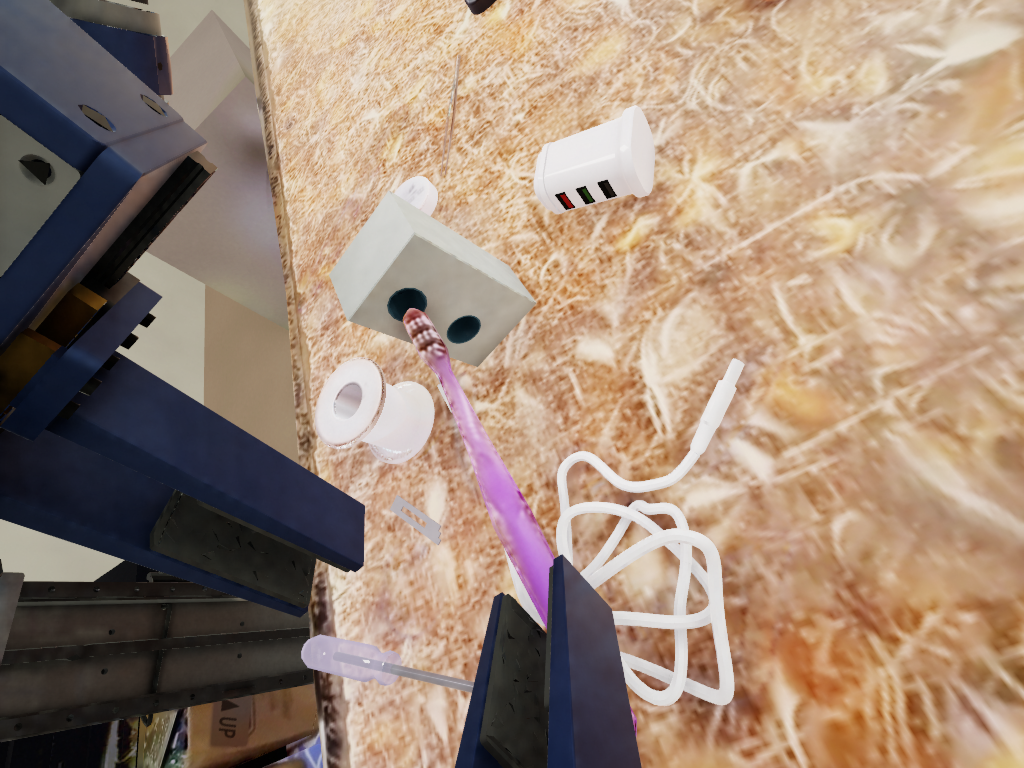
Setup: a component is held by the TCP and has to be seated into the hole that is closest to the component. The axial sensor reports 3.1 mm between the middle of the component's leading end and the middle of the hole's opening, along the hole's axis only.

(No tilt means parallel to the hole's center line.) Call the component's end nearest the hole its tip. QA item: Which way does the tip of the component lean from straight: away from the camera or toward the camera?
The tip leans 6° toward the camera.
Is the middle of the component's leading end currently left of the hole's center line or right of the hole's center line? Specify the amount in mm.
right, 0.6 mm
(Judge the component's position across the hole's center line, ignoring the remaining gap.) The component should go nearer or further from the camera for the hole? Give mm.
Nearer, 2.7 mm.
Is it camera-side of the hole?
No.
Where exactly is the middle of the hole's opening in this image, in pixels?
(407, 305)
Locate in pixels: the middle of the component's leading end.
(412, 312)
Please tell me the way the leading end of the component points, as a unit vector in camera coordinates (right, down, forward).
[-0.44, -0.77, 0.47]
